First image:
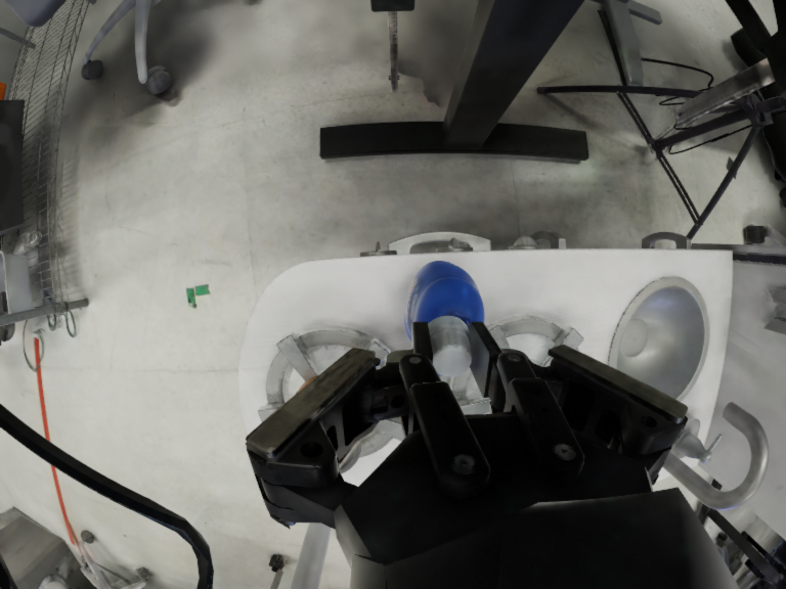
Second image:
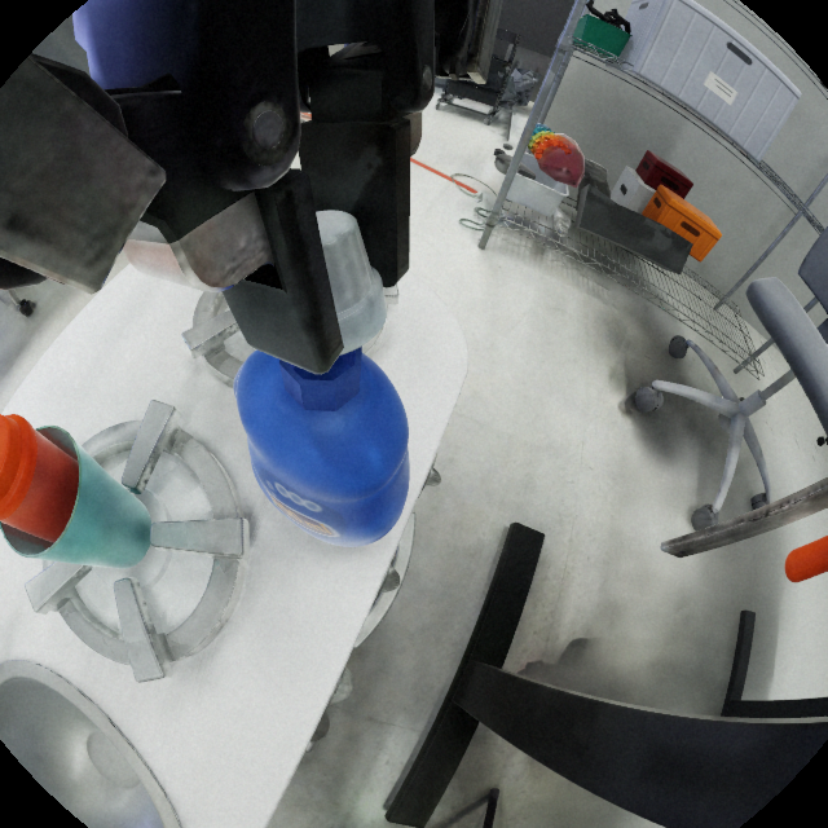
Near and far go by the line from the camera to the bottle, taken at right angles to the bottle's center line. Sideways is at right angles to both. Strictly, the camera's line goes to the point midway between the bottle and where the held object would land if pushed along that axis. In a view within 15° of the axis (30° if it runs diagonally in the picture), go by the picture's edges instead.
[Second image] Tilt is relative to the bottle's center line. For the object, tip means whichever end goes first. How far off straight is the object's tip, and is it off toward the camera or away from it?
9°, toward the camera
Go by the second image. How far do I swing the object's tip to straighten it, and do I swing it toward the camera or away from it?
9°, away from the camera
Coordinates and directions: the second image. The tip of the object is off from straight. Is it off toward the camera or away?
toward
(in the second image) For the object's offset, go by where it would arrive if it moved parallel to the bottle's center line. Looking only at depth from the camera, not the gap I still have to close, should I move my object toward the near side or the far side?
Toward the near side.
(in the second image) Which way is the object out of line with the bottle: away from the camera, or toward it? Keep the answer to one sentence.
It is out of line away from the camera.
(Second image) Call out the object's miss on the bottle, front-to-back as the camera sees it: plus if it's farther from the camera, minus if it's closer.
+5.9 mm
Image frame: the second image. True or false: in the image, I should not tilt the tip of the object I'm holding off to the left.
False
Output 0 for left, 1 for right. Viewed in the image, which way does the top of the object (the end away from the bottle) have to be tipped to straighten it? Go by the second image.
1
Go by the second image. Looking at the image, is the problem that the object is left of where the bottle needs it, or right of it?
It's right of it.
